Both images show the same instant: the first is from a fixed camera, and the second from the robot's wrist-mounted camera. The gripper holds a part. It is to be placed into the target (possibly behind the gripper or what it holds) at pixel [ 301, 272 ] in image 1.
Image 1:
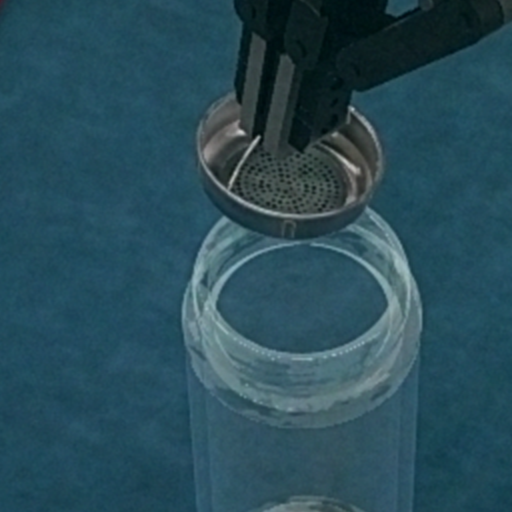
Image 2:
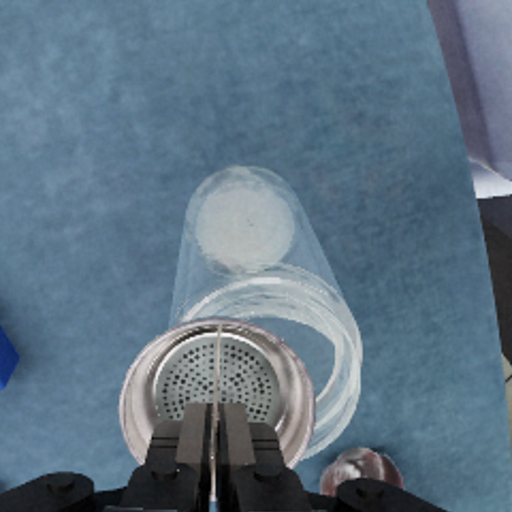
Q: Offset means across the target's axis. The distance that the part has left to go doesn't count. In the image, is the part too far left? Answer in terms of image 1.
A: Yes
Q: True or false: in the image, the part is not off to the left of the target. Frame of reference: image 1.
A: False
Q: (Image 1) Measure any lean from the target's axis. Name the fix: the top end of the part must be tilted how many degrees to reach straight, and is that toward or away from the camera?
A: 8 degrees toward the camera
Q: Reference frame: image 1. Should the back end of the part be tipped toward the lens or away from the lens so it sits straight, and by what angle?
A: Toward the lens, 8°
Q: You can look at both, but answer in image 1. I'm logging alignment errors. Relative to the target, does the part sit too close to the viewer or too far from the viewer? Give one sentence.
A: It sits too far from the viewer.
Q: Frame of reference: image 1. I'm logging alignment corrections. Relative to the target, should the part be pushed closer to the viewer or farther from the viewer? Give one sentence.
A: It should be pushed closer to the viewer.
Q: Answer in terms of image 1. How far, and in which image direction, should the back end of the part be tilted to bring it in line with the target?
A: 8° to the left
